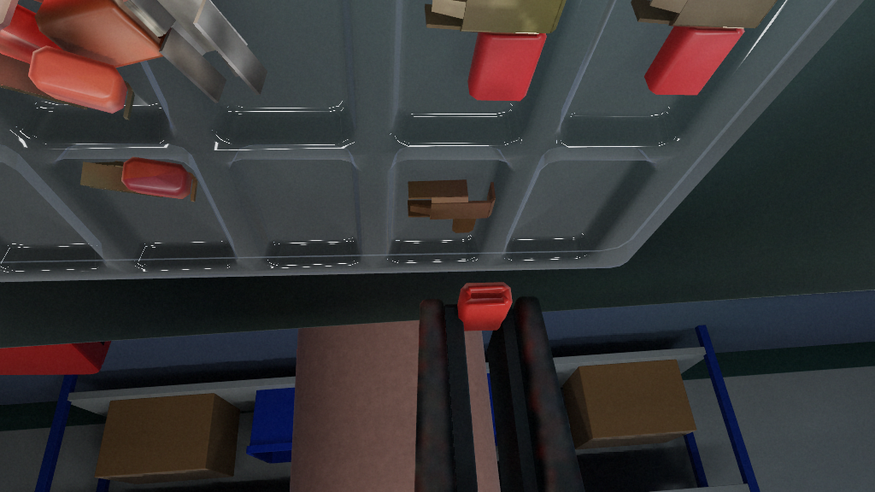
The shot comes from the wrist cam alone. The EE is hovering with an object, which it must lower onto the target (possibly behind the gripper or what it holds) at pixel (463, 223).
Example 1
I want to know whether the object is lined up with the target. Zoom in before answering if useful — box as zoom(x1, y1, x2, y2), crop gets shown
zoom(300, 90, 570, 360)
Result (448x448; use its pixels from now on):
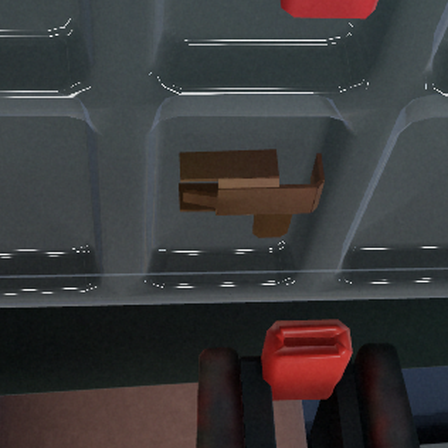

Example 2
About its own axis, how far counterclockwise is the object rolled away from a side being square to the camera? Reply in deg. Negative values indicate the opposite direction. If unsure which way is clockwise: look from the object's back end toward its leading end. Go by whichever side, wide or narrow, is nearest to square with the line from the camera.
-9

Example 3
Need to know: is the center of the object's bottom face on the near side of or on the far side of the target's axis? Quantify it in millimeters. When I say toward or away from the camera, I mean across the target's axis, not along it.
Near side, 6.3 mm

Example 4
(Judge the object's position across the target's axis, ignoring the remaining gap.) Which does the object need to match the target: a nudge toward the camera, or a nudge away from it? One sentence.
It needs a nudge away from the camera.
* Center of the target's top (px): [272, 221]
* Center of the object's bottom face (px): [300, 341]
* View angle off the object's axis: 67 degrees
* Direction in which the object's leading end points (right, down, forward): [-0.05, -0.88, 0.47]
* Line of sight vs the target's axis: 60 degrees
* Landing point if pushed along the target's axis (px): [282, 191]
